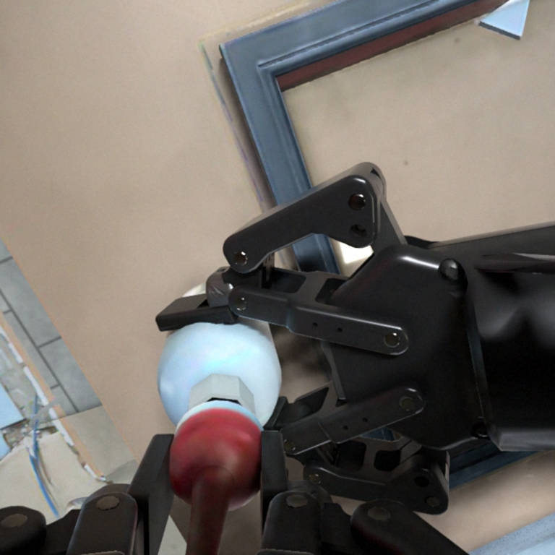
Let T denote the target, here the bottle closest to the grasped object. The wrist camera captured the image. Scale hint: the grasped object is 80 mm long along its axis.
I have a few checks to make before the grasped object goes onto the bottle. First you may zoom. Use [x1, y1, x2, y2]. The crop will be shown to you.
[110, 275, 390, 555]
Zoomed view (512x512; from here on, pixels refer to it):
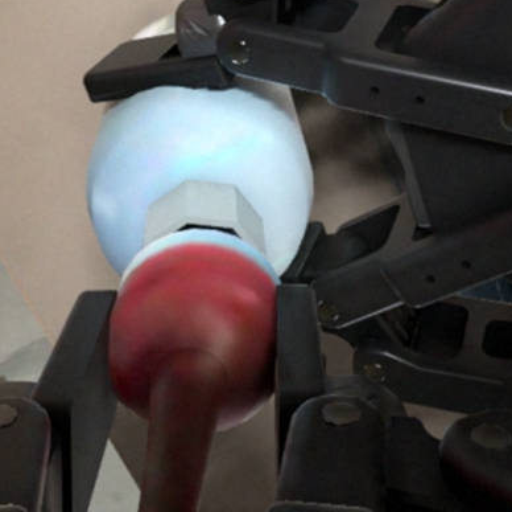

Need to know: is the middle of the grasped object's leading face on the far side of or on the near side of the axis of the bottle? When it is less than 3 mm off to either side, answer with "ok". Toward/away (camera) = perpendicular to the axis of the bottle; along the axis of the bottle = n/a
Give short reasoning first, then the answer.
Leading end at (201, 304), bottle at (201, 275)
Gap along the axis ≈ 6.4 mm
Pushed straight on, it lands at (201, 284)
Its miss has a component of 9.5 px to the far side
Scale that way ≈ 4.57 px/mm
Offset = 9.5 / 4.57 = 2.1 mm
So: ok

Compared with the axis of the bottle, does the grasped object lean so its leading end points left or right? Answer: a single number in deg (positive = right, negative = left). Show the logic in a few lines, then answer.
Leading end at (201, 304)
30 mm back along its center line: (185, 408)
If it were straight, that would be at (201, 420)
The difference has a component of 15.7 px left
At about 6.59 px/mm, that's 15.7 / 6.59 = 2.4 mm
Its tail end leans asin(2.4 / 30) = 5° that way, so its leading end points right
So: 5

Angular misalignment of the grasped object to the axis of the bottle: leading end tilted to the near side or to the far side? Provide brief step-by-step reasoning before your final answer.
If it were straight, the grasped object would be seen about 34° from end-on
It's seen about 30° from end-on
Its tail end leans 34 - 30 = 4° to the near side, so its leading end points to the far side
So: far side

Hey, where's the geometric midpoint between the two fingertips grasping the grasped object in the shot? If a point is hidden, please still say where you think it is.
(197, 341)

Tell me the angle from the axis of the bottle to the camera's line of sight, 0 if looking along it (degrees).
33

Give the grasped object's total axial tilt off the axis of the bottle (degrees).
6
